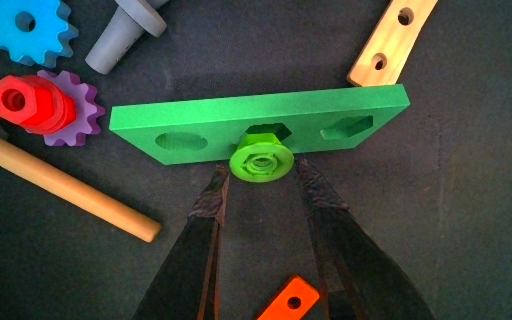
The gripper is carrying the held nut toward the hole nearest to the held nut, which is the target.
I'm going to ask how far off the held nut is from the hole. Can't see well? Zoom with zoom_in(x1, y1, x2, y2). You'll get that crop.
zoom_in(210, 70, 330, 190)
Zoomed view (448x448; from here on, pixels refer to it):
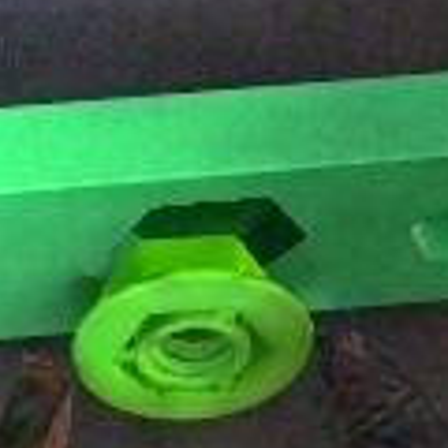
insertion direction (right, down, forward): [-0.09, -0.95, 0.31]
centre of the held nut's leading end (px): (186, 292)
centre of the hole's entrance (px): (207, 245)

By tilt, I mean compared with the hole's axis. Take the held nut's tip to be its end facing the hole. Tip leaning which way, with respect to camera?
Away from the camera.
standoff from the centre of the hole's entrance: 7.6 mm
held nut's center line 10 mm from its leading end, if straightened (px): (193, 354)
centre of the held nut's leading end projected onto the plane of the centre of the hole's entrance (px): (181, 248)
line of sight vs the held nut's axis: 49°
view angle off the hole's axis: 65°

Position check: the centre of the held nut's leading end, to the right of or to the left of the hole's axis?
left

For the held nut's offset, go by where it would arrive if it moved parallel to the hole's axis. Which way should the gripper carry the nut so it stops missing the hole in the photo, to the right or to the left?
It should carry it to the right.
